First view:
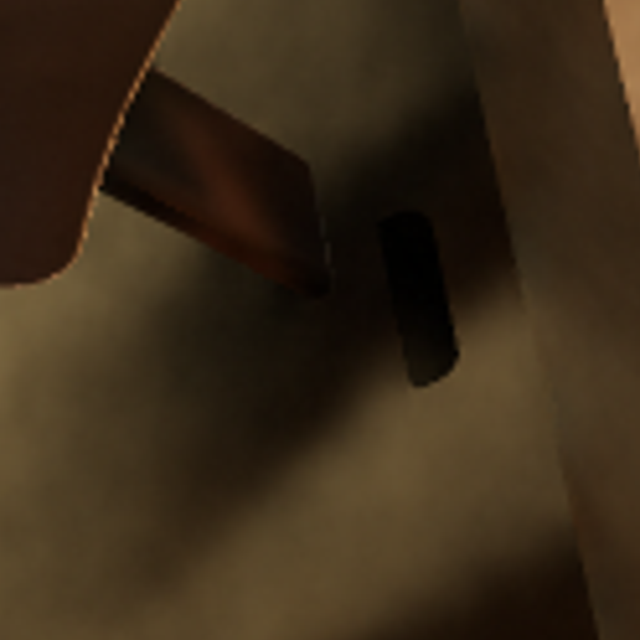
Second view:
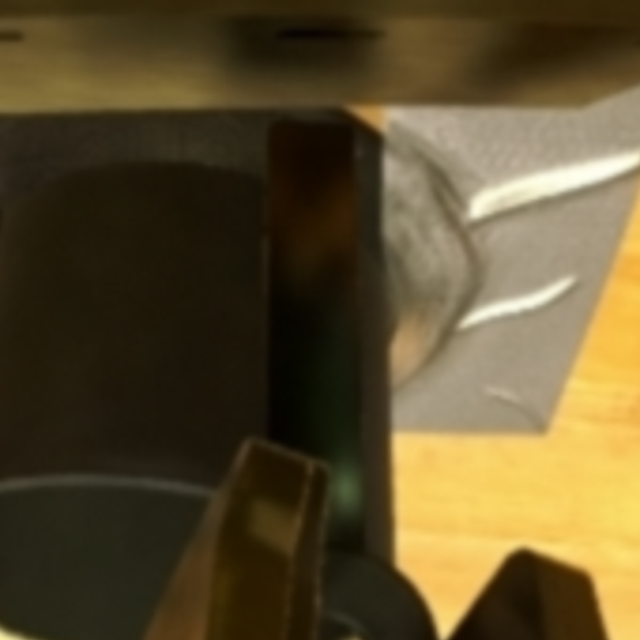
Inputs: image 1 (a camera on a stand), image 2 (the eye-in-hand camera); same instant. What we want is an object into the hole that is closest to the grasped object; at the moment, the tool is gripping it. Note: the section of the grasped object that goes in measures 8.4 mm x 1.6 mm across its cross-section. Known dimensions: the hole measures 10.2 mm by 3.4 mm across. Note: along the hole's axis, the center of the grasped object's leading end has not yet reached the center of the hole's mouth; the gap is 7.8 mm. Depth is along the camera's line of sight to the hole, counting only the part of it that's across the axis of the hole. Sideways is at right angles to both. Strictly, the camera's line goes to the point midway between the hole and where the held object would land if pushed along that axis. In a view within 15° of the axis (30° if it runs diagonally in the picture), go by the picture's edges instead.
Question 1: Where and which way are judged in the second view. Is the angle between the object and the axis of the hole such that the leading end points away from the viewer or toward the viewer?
Away
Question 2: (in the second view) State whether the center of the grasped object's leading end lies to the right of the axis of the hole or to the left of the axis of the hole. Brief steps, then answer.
Leading end at [311, 120], hole at [332, 34]
Gap along the axis ≈ 7.8 mm
Pushed straight in, it lands at [307, 36]
Its miss has a component of 25.1 px to the left
Scale that way ≈ 11.03 px/mm
Offset = 25.1 / 11.03 = 2.3 mm
Answer: Left
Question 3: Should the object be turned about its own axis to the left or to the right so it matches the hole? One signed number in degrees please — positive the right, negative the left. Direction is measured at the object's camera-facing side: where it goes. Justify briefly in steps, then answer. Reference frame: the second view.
Across its leading end, its midline runs from [266, 119] to [355, 121]
Matched to the hole, that would run from [267, 119] to [354, 122]
So it's rolled about 1° to the left
Answer: +1
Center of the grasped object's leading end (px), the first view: [317, 230]
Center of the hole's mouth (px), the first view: [418, 295]
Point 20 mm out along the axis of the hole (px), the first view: [190, 207]
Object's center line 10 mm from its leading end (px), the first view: [209, 170]
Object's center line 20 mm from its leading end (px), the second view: [317, 344]
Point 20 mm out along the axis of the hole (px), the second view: [344, 254]
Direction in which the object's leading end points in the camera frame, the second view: [-0.03, -0.99, 0.13]
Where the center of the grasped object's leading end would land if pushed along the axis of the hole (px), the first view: [400, 264]
